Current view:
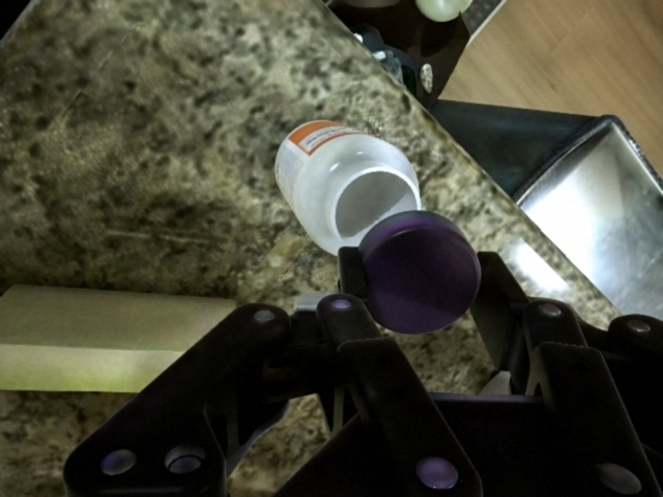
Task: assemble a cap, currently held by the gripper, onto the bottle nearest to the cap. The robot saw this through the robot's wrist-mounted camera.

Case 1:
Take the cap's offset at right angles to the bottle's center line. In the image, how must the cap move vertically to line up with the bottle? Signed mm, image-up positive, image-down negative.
+13.0 mm
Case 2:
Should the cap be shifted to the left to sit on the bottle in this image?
Yes
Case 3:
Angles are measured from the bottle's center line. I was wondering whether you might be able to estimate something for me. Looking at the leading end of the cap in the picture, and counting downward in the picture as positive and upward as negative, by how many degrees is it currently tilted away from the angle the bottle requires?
-6°
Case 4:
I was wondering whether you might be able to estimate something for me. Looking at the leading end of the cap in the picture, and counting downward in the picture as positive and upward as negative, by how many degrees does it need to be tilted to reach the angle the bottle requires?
+6°
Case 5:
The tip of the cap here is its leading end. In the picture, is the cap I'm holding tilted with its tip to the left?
No
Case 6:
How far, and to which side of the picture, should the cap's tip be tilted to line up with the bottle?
12° to the left
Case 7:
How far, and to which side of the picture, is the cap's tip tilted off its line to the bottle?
12° to the right
